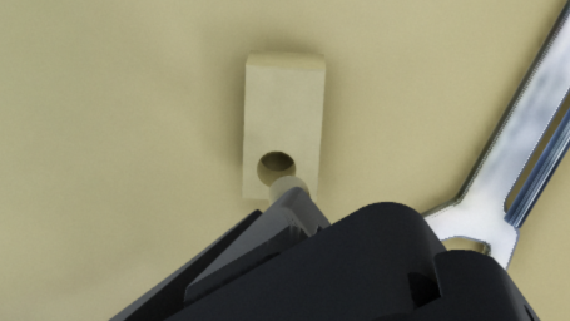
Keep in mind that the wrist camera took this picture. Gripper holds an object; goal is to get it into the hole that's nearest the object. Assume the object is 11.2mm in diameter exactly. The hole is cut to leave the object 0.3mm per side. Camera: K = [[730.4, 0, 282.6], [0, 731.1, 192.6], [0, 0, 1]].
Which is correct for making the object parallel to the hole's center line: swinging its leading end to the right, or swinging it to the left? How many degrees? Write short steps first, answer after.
Leading end at (288, 193)
10 mm back along its center line: (291, 210)
If it were straight, that would be at (287, 207)
The difference has a component of 3.9 px to the right
At about 3.81 px/mm, that's 3.9 / 3.81 = 1.0 mm
Its back end leans asin(1.0 / 10) = 6° that way, so its leading end points to the left
=> right, 6 deg

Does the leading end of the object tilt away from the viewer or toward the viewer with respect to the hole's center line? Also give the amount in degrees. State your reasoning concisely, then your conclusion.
Leading end at (288, 193)
10 mm back along its center line: (291, 210)
If it were straight, that would be at (287, 207)
The difference has a component of 2.5 px away from the viewer
At about 3.5 px/mm, that's 2.5 / 3.5 = 0.7 mm
Its back end leans asin(0.7 / 10) = 4° that way, so its leading end points toward the viewer
=> toward, 4 deg
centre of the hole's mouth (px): (276, 169)
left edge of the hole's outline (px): (256, 168)
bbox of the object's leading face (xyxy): [268, 175, 308, 211]
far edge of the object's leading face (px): (287, 211)
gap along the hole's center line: 18.8 mm
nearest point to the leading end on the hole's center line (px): (274, 193)
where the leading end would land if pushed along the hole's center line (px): (289, 170)
